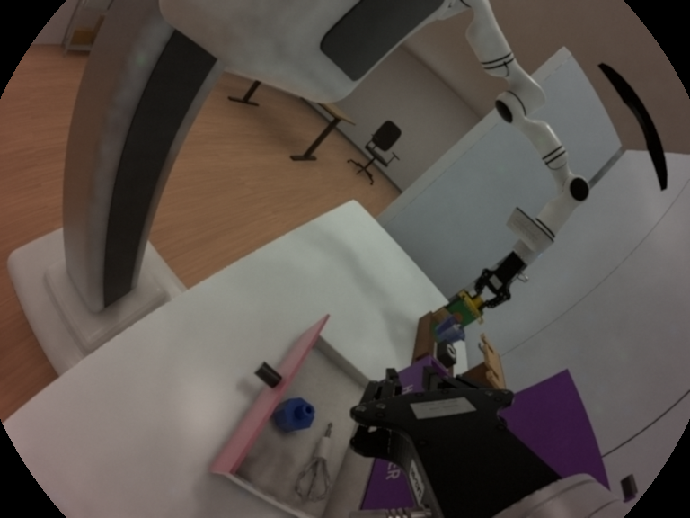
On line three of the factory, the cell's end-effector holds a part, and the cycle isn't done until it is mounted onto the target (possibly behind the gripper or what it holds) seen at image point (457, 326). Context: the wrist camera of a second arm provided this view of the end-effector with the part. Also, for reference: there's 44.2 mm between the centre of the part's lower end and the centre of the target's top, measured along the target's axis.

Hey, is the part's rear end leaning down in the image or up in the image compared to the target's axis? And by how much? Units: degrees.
1 degree up
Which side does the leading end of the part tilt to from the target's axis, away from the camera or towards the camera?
towards
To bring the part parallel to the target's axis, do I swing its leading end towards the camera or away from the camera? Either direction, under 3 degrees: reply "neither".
away
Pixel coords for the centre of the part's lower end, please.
[469, 309]
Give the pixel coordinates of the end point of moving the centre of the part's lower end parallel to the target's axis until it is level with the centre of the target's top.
[453, 319]
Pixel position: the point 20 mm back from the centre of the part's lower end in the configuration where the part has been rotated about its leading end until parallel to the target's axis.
[476, 304]
